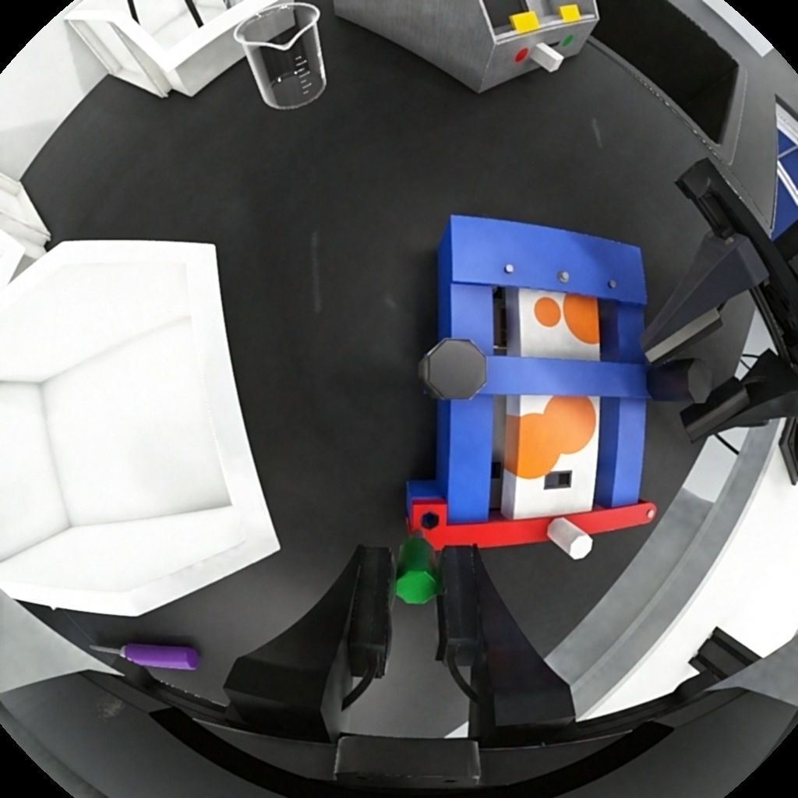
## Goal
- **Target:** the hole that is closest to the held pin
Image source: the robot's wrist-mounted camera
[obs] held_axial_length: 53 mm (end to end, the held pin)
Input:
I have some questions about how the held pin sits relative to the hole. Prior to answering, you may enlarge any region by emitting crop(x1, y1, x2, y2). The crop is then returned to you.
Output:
crop(370, 500, 470, 600)
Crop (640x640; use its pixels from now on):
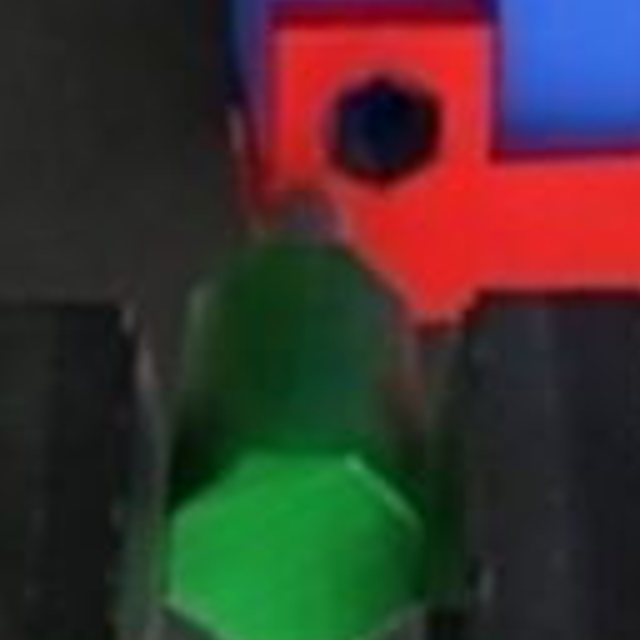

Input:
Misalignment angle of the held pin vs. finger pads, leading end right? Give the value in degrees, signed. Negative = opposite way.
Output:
0

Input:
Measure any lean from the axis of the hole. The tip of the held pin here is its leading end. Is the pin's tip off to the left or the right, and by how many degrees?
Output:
The right, 6°

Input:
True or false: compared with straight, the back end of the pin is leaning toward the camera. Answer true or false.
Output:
true

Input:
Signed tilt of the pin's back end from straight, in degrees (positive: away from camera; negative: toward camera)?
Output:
-2°

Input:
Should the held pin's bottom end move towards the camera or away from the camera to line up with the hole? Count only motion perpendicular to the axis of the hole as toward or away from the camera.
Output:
Towards

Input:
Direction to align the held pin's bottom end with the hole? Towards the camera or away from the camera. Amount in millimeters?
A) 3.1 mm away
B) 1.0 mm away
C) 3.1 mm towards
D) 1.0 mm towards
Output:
C

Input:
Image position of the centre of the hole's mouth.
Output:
(382, 129)

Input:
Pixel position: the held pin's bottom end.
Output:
(304, 195)

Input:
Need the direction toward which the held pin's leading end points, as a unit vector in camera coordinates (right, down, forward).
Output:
[0.06, -0.02, 1.00]

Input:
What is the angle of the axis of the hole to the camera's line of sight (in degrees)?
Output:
22

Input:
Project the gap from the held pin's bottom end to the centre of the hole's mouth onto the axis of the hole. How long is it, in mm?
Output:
0.6 mm

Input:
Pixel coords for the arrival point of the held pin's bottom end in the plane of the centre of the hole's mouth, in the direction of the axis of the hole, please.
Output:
(304, 192)
